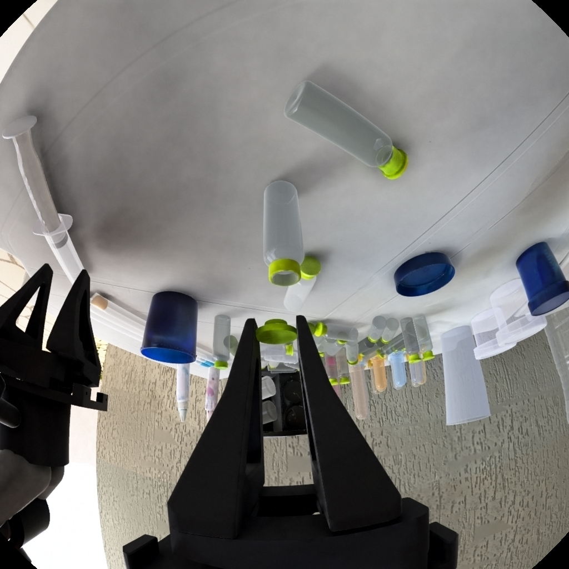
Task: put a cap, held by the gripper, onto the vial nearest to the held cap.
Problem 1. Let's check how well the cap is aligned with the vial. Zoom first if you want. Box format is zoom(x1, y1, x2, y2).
zoom(230, 270, 340, 380)
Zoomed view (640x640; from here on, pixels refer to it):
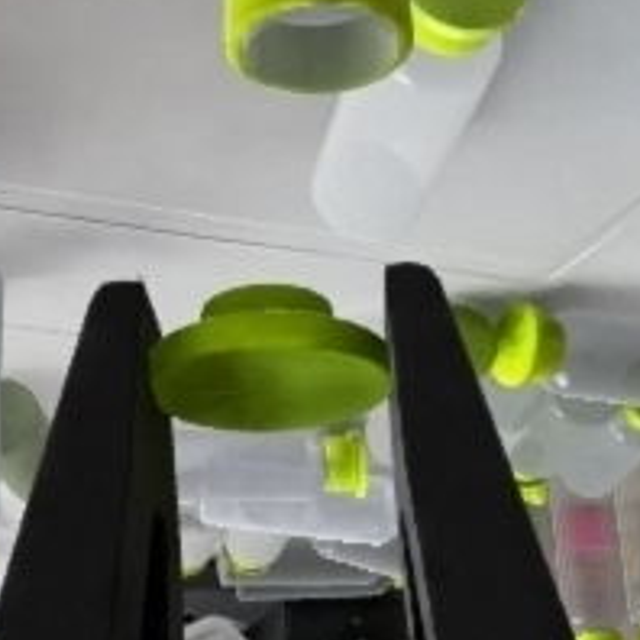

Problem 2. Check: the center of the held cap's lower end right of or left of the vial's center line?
Left

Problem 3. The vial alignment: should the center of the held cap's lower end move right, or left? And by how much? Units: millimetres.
5 mm right

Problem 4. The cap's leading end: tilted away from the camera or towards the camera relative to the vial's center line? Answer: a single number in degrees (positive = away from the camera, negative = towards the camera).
2

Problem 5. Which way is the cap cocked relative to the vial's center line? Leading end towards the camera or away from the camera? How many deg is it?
2° away

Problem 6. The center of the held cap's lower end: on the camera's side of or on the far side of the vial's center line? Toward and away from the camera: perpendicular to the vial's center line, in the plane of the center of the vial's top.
Far side

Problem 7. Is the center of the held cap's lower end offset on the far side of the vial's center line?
Yes

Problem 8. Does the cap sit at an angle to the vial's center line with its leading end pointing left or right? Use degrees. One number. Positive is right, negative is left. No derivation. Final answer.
0

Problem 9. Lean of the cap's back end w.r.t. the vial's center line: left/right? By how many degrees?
0°

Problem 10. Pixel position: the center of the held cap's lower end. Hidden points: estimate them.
(266, 309)

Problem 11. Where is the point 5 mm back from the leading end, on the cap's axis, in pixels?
(269, 373)

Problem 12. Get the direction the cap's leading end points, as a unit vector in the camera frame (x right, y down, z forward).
[-0.05, -0.85, 0.53]

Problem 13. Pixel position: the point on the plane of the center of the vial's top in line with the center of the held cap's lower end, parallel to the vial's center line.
(258, 86)

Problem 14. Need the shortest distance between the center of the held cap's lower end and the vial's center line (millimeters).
7
